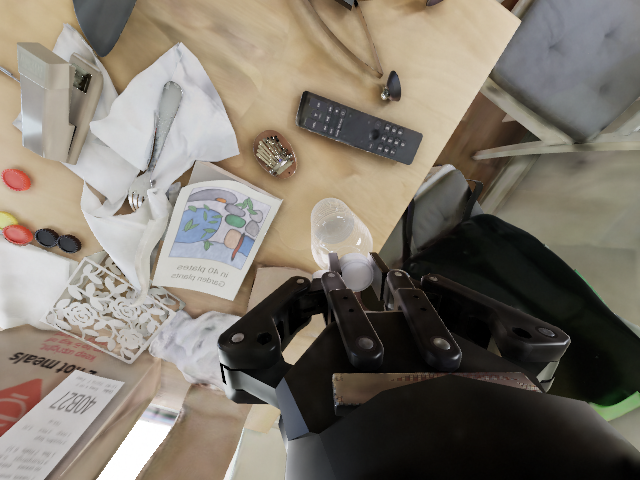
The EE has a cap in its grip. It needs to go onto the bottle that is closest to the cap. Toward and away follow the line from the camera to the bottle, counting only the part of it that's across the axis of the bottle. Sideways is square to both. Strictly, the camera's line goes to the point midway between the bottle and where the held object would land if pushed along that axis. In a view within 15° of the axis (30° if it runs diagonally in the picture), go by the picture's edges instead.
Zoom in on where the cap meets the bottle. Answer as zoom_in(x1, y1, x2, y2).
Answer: zoom_in(290, 210, 390, 310)
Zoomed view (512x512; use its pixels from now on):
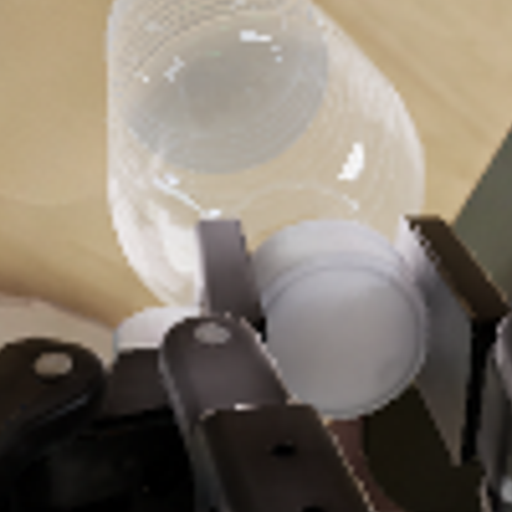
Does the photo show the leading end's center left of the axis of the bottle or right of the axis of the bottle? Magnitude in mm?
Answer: right, 1.6 mm
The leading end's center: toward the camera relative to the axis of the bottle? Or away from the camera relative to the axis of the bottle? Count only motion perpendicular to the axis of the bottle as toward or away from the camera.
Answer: away
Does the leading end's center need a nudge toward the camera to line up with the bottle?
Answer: yes
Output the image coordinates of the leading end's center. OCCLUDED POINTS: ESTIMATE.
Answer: (322, 304)
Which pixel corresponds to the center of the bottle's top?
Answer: (294, 261)
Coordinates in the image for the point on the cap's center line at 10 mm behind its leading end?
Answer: (334, 334)
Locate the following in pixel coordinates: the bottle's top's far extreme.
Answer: (322, 330)
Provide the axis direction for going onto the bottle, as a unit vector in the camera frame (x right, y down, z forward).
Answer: [-0.04, -0.31, 0.95]
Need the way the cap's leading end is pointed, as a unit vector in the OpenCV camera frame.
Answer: [-0.02, -0.31, 0.95]
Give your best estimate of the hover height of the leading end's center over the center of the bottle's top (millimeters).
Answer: 14.2 mm
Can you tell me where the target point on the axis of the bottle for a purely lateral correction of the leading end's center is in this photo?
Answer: (309, 299)
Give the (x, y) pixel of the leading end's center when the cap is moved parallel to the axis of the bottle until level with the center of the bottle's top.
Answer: (306, 265)
